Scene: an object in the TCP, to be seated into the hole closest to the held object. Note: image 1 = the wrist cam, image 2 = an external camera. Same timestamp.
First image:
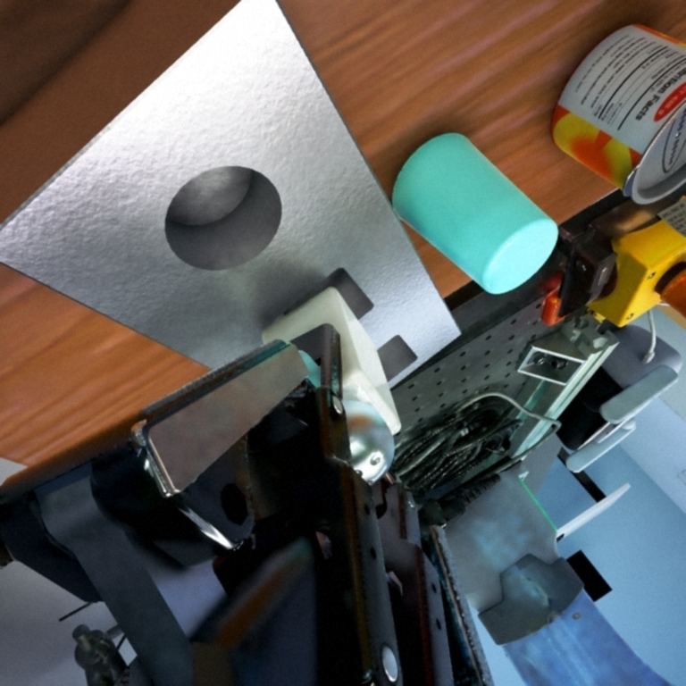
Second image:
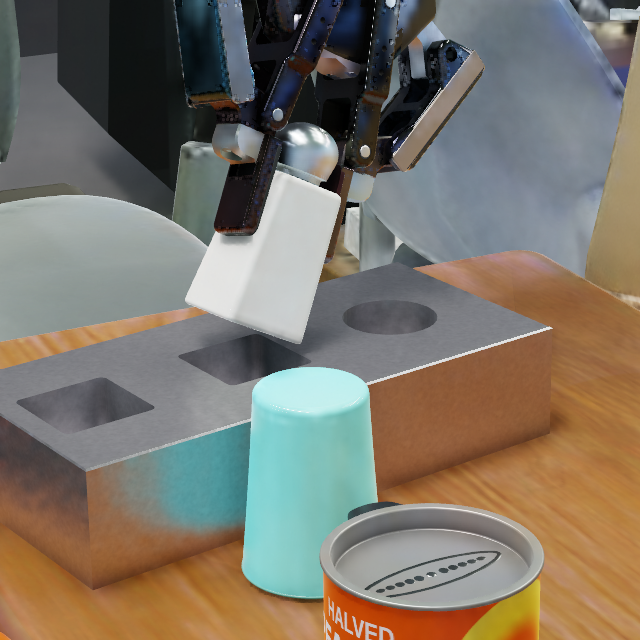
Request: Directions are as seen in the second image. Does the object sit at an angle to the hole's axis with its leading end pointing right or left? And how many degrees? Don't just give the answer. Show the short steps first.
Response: Leading end at [241, 323]
50 mm back along its center line: [287, 198]
If it were straight, that would be at [238, 196]
The difference has a component of 50.2 px right
At about 2.71 px/mm, that's 50.2 / 2.71 = 18.5 mm
Its tail end leans asin(18.5 / 50) = 22° that way, so its leading end points left
=> 22 degrees left

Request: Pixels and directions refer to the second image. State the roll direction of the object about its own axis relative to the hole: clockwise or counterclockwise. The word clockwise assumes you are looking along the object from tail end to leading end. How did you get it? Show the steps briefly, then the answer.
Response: Across its leading end, its midline runs from [204, 310] to [277, 336]
Matched to the hole, that would run from [206, 311] to [275, 335]
So it's rolled about 4° clockwise
=> clockwise

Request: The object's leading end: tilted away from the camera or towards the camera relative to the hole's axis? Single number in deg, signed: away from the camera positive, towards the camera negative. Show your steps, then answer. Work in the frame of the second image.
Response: If it were straight, the object would be seen about 69° from end-on
It's seen about 89° from end-on
Its tail end leans 89 - 69 = 20° away from the camera, so its leading end points towards the camera
=> -20

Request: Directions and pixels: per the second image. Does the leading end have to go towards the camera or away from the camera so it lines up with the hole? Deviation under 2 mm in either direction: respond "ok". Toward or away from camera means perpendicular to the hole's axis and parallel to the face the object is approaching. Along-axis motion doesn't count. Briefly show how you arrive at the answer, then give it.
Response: The second image: leading end at [241, 323], hole at [244, 358]
The first image: leading end at [319, 339], hole at [325, 314]
Let g be the gap along the axis, d the offset away from the second image's camera, and s the offset to the right in the second image
s ≈ -0.7 mm
In the second image it looks 13.2 mm out along the axis: 0.92 g + 0.38 d = 13.2
In the first image it looks -7.6 mm across the axis (right is positive): -0.9 d + 0.44 s = -7.6
Solving: g = 11.0 mm, d = 8.1 mm
=> towards
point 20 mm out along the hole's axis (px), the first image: [348, 347]
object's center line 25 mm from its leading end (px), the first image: [328, 370]
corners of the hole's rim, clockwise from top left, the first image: [268, 324], [341, 265], [375, 306], [312, 356]
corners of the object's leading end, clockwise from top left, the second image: [181, 301], [253, 326], [302, 346], [229, 320]
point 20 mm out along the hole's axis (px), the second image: [243, 308]
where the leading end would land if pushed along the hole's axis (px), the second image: [242, 350]
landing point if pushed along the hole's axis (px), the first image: [308, 321]

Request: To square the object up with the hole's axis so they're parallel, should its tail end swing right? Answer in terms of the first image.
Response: yes

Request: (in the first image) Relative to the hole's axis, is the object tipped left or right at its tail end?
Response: left

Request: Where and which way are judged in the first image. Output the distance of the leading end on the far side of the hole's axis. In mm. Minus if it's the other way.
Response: -2.9
